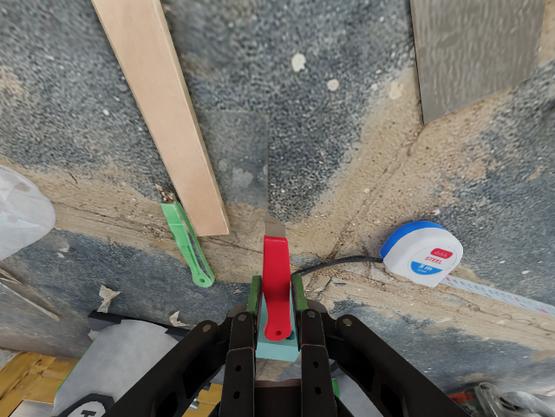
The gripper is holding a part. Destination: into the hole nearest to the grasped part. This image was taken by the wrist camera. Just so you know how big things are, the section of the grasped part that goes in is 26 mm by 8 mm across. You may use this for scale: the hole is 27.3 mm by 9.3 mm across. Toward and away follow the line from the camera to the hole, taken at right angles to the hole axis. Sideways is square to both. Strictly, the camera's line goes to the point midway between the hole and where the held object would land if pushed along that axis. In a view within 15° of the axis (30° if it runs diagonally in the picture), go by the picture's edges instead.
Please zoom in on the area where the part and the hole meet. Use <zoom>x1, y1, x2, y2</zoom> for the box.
<zoom>230, 270, 360, 400</zoom>
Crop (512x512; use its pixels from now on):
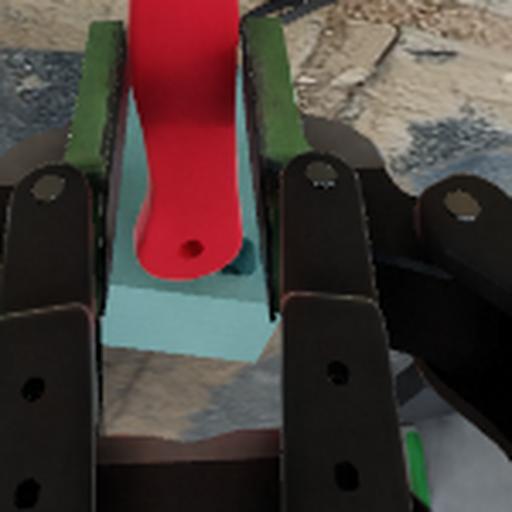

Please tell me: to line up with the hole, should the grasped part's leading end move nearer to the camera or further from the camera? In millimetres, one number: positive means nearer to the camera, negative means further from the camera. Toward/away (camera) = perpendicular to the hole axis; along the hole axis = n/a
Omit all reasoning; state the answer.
-11.6

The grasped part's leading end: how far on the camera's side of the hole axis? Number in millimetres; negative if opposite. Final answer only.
11.6

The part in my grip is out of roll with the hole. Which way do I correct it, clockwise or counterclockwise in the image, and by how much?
Clockwise, by 9°.

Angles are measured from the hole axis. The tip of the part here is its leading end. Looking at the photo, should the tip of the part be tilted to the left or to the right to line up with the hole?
To the left.

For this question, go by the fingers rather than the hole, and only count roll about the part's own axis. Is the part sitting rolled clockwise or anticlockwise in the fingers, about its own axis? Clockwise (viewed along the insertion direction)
anticlockwise
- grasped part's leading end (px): (189, 265)
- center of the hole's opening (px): (205, 251)
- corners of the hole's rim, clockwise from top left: (157, 226), (254, 239), (255, 277), (155, 264)
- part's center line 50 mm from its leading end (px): (184, 134)
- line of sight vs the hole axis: 27 degrees
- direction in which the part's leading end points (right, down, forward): [0.02, 0.89, 0.46]
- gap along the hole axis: 13.1 mm
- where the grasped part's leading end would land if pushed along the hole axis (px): (179, 290)
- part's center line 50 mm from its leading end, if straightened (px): (234, 153)
